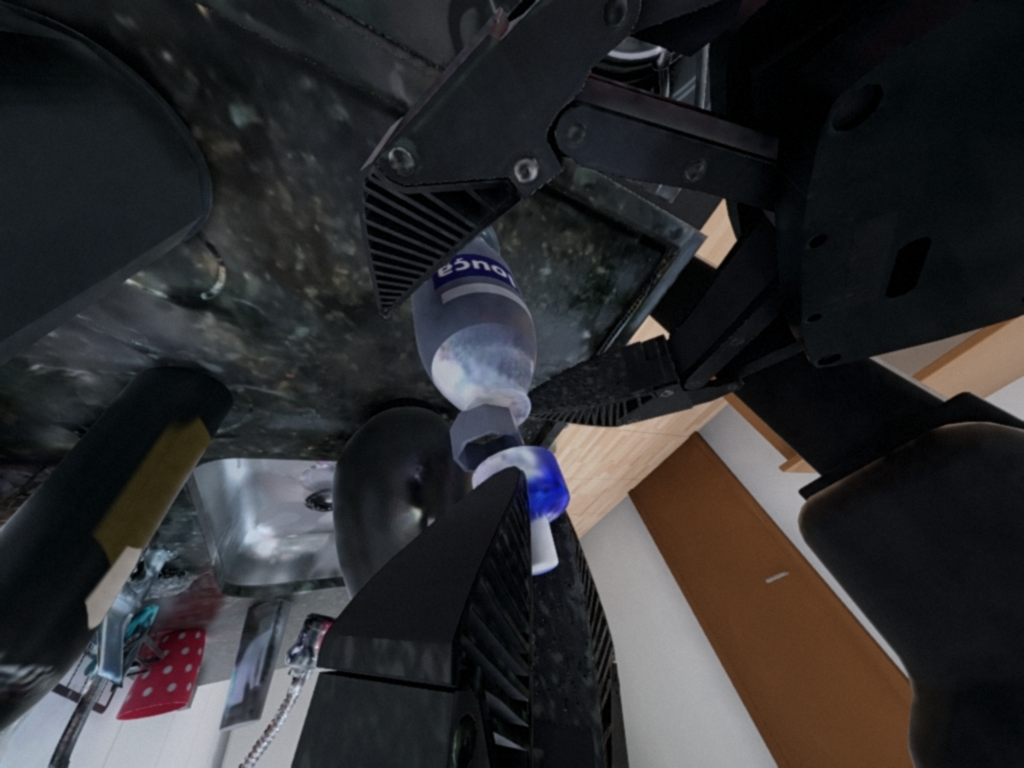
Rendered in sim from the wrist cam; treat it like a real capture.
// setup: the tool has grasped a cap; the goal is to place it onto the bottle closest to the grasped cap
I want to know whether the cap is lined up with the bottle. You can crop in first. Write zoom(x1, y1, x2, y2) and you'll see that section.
zoom(390, 370, 630, 610)
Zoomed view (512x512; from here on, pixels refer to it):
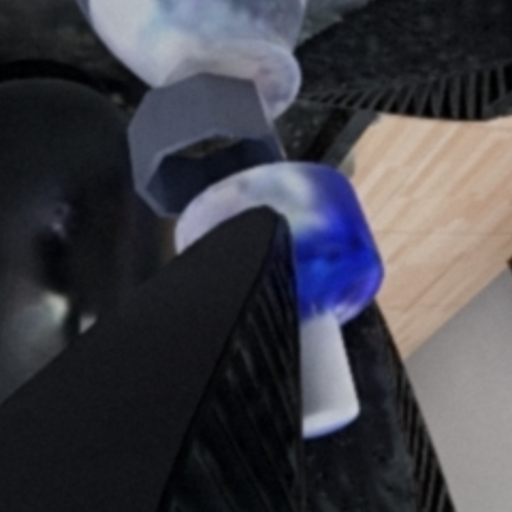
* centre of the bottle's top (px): (213, 177)
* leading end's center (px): (266, 217)
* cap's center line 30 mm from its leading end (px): (321, 416)
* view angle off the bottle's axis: 56°
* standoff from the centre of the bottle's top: 5.3 mm
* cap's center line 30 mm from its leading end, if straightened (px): (322, 416)
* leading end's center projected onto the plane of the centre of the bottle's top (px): (258, 189)

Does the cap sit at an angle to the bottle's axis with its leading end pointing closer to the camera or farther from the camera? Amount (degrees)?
0°

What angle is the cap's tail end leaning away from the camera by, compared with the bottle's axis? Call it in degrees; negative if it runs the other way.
0

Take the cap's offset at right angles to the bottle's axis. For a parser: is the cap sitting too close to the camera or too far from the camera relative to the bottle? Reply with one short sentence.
It is too far from the camera.
